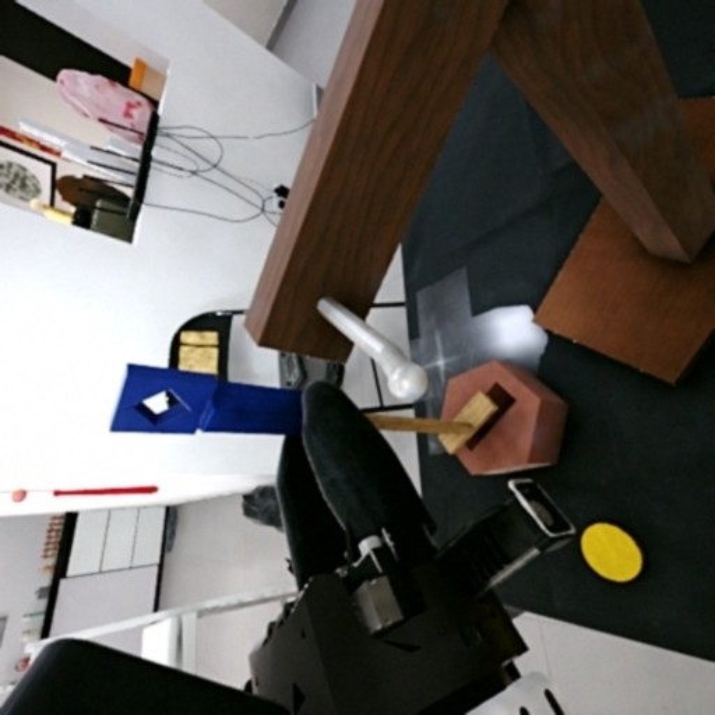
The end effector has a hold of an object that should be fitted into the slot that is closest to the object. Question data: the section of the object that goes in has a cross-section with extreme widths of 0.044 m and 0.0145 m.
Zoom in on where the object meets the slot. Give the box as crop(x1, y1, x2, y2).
crop(230, 260, 630, 660)
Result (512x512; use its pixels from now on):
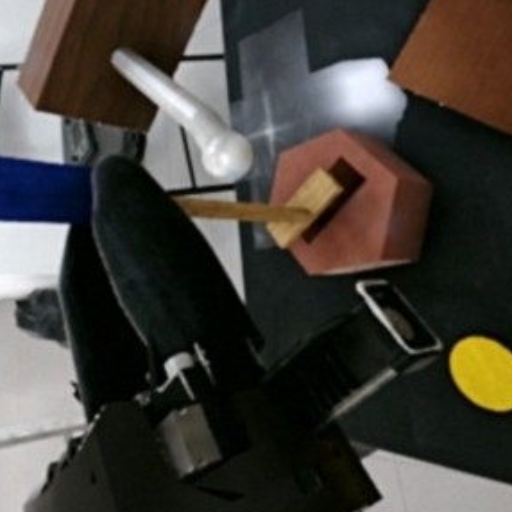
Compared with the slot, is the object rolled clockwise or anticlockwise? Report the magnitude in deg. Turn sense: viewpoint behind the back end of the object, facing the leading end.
3° clockwise
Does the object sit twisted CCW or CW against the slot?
It sits twisted 3° CW.
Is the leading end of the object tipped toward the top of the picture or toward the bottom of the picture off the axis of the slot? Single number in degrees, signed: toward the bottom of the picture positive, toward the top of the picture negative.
0
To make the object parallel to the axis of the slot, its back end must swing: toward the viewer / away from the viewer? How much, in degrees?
0°
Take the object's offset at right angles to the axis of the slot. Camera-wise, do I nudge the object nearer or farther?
farther
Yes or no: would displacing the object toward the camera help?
No
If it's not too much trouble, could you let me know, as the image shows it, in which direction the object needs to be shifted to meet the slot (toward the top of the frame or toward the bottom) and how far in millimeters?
Toward the top of the frame, 5 mm
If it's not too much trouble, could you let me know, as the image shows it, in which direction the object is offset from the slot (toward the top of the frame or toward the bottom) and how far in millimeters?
Toward the bottom of the frame, 5 mm
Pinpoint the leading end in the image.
[305, 208]
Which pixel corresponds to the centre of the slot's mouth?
[324, 200]
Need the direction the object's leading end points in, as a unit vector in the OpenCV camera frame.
[0.77, 0.16, 0.61]
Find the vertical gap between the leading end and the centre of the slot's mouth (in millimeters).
19
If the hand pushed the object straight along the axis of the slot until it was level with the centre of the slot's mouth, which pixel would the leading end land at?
[326, 211]
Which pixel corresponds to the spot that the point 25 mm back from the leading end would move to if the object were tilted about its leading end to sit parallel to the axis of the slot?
[274, 205]
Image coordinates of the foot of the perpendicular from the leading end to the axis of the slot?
[303, 198]
